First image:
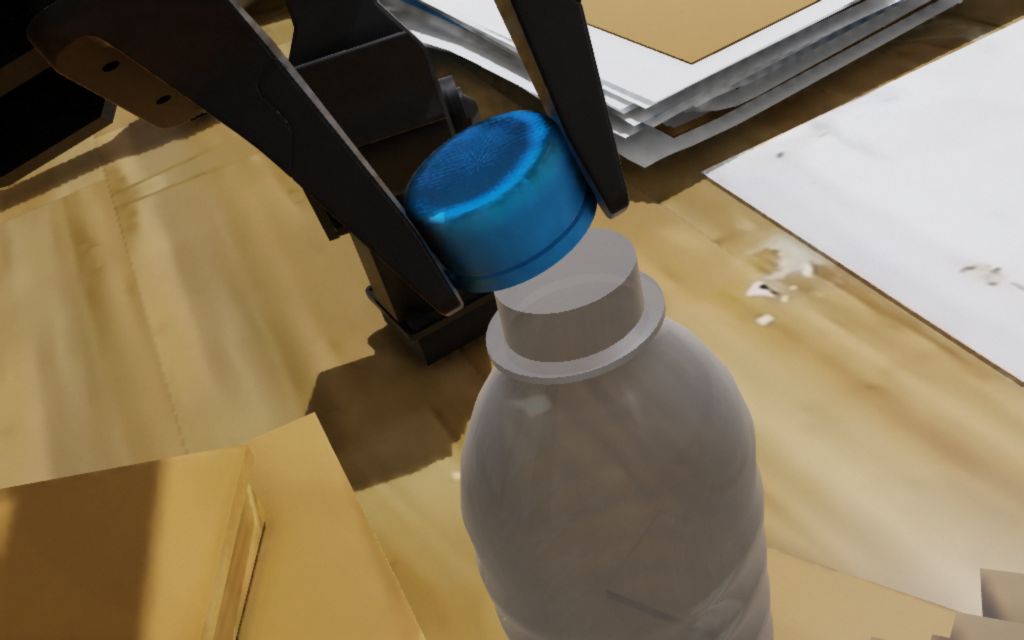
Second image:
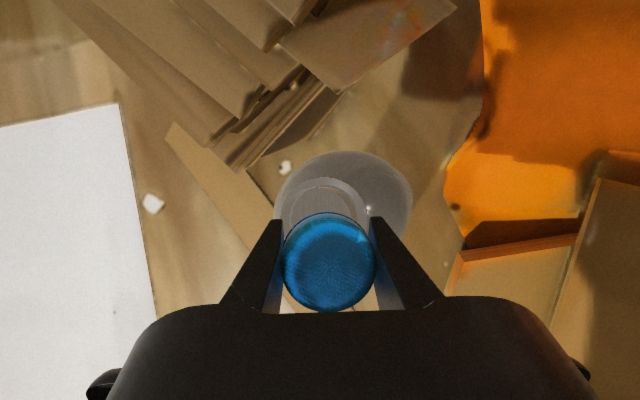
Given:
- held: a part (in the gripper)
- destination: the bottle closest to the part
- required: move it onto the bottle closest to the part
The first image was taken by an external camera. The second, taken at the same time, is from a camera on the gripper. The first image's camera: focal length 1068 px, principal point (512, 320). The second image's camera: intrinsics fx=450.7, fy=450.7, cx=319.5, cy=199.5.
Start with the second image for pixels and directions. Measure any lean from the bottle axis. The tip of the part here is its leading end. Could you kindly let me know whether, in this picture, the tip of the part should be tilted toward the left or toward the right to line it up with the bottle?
The tip should be tilted toward the right.

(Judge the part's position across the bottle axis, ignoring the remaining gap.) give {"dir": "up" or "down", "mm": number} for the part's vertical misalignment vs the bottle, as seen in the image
{"dir": "down", "mm": 11}

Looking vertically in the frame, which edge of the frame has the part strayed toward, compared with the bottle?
The bottom edge

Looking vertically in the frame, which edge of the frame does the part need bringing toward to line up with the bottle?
The top edge

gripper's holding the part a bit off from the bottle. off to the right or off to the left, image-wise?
to the right

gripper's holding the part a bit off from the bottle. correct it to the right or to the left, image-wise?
to the left
